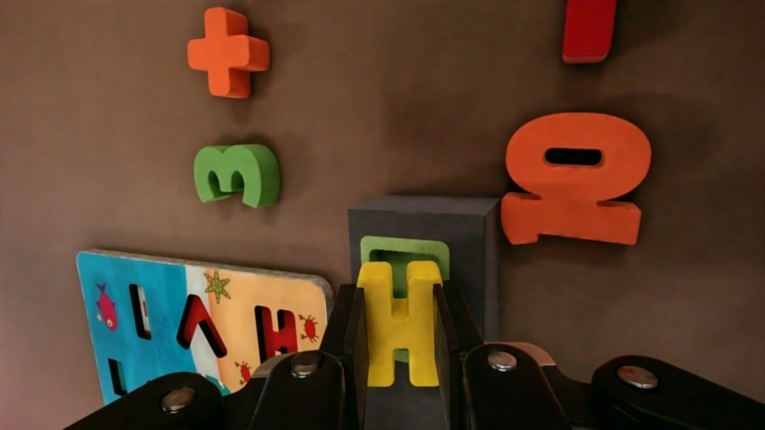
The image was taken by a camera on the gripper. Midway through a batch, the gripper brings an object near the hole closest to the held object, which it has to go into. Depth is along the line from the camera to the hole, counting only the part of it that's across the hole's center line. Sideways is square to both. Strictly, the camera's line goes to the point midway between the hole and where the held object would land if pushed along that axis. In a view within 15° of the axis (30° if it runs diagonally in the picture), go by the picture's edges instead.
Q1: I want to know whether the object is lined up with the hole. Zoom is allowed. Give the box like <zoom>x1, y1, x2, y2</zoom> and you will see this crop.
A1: <zoom>290, 180, 520, 410</zoom>
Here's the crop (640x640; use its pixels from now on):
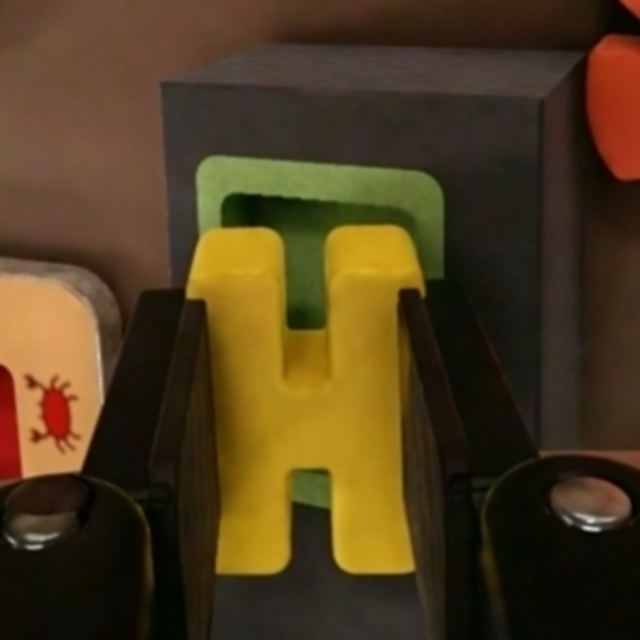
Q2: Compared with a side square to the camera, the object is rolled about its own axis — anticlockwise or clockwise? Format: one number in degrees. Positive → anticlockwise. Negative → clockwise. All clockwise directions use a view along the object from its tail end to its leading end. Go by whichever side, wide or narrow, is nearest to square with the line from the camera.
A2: 0
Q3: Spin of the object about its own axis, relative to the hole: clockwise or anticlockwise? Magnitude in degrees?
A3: 1 degree clockwise
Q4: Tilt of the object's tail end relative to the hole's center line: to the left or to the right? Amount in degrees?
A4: 18 degrees right
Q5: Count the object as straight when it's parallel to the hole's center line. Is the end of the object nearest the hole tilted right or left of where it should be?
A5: left
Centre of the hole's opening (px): (318, 340)
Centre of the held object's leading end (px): (307, 367)
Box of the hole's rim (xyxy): [219, 190, 419, 494]
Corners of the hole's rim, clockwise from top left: (219, 190), (416, 208), (419, 494), (231, 456)
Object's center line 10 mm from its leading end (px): (308, 414)
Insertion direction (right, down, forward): [0.41, -0.19, 0.89]
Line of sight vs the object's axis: 26 degrees
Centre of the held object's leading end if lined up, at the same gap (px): (298, 361)
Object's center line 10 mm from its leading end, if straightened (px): (269, 409)
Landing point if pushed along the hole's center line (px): (327, 346)
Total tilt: 22 degrees
